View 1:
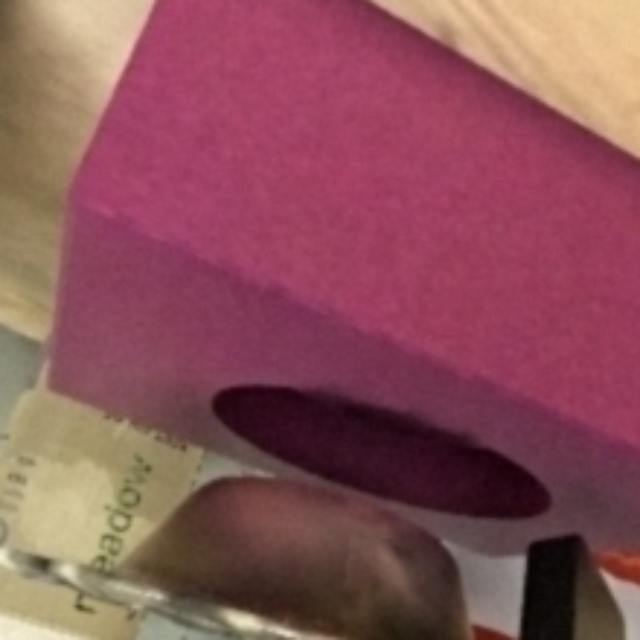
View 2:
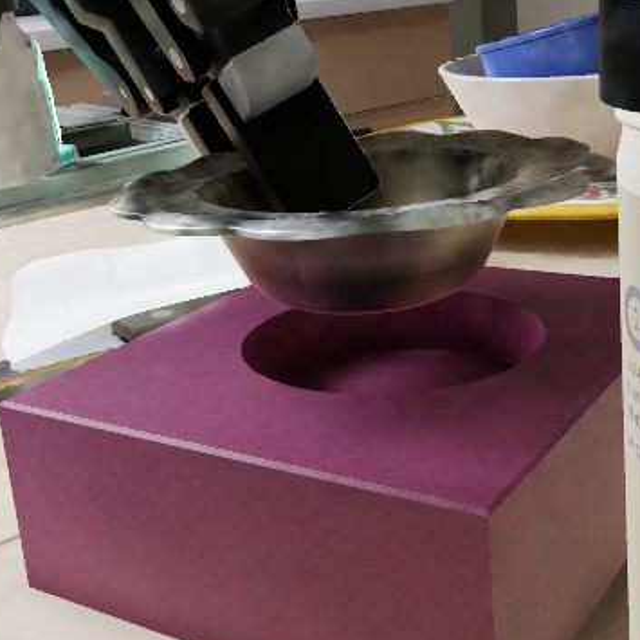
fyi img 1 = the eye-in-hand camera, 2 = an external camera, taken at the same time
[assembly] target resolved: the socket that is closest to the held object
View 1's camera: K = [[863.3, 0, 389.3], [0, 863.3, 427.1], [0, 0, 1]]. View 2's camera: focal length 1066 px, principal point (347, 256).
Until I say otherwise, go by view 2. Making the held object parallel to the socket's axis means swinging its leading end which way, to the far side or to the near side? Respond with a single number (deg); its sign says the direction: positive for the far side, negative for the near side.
1
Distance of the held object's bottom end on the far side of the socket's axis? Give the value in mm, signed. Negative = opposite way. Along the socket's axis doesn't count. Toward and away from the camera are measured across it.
-4
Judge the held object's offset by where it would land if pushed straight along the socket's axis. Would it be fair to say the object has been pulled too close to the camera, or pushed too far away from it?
pulled
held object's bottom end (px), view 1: (332, 511)
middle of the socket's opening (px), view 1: (378, 460)
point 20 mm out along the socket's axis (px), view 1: (344, 570)
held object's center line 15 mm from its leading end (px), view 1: (306, 598)
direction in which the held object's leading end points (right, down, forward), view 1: [0.27, -0.92, 0.29]
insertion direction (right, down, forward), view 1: [0.28, -0.92, 0.28]
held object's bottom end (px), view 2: (369, 287)
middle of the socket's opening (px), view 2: (391, 334)
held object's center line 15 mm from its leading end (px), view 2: (362, 213)
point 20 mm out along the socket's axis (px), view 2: (384, 239)
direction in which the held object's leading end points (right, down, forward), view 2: [0.08, 0.96, 0.25]
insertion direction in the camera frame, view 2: [0.08, 0.96, 0.27]
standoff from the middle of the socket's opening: 12 mm
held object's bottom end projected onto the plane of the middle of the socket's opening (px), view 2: (373, 342)
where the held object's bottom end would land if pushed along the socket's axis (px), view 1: (353, 448)
